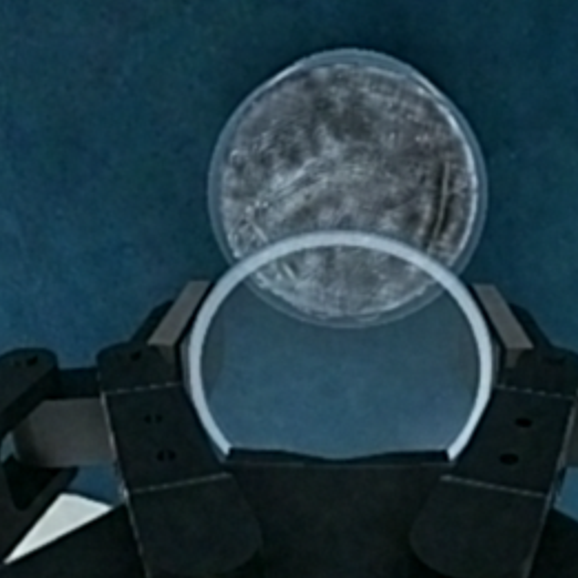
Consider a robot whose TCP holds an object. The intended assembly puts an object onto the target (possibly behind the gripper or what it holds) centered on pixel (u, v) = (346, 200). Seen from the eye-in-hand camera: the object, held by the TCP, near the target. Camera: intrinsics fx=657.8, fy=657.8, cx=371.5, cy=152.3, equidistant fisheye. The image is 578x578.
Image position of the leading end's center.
(340, 365)
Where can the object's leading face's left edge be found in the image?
(195, 353)
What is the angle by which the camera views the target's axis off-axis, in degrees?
15°
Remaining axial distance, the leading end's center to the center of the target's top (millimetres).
11.4 mm
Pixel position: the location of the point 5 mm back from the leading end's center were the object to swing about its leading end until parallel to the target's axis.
(339, 377)
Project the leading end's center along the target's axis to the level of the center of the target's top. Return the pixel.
(341, 339)
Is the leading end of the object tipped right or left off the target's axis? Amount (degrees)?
Left, 1°
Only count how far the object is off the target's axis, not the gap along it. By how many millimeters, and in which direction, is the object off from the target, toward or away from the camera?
31.5 mm away from the camera
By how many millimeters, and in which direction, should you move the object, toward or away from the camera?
31.5 mm toward the camera
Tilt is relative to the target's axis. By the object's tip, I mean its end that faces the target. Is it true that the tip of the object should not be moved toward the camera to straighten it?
No
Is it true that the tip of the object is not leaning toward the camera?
Yes
